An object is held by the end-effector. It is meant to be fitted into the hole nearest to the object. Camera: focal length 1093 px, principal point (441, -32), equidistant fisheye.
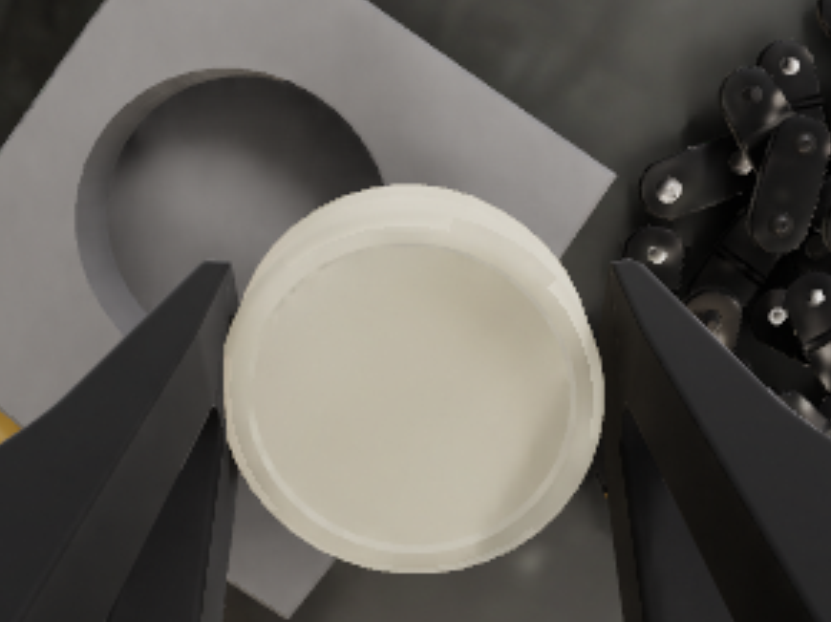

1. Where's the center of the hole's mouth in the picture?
(229, 227)
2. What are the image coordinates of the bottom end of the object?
(413, 351)
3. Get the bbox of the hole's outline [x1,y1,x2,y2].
[75, 68, 392, 384]
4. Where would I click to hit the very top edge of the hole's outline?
(231, 64)
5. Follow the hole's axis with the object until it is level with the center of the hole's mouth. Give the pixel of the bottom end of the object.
(415, 325)
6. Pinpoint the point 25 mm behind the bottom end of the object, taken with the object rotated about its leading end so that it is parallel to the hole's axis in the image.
(410, 399)
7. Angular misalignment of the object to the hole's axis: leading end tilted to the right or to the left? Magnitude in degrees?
0 degrees
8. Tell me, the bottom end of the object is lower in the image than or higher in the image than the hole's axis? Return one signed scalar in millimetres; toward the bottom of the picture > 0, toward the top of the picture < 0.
13
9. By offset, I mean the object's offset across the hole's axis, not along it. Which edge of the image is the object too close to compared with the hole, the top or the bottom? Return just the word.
bottom
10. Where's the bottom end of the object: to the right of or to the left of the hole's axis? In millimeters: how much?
right, 25 mm
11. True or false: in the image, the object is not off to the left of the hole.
True
